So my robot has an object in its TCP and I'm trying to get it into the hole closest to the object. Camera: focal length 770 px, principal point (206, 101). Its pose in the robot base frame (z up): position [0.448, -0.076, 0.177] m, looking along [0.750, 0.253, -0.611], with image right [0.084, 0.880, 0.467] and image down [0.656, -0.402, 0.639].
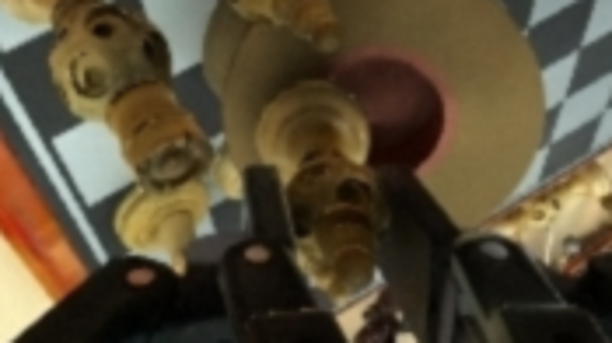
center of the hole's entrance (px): (377, 119)
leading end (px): (311, 130)
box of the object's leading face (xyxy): [255, 76, 367, 181]
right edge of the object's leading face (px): (368, 128)
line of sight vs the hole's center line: 23°
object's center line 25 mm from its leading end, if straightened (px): (306, 176)
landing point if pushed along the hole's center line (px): (311, 125)
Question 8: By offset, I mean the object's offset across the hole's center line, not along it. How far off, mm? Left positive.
16.4 mm
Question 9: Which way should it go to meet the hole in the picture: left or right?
Right
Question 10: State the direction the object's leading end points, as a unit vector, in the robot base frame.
[0.49, 0.38, -0.78]
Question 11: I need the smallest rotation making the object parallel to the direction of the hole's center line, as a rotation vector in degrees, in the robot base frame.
[8, 0, 5]
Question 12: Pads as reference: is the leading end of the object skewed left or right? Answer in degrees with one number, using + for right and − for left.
2
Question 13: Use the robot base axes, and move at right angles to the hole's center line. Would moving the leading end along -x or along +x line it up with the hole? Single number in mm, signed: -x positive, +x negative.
2.4
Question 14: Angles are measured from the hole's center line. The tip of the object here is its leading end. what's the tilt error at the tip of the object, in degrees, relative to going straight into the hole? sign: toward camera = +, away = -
-3°
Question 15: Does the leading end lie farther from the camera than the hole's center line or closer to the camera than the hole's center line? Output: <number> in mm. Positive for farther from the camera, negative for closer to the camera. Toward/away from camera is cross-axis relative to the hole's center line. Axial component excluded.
1.9
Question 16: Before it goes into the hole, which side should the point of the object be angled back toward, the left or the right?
It should be angled back toward the right.
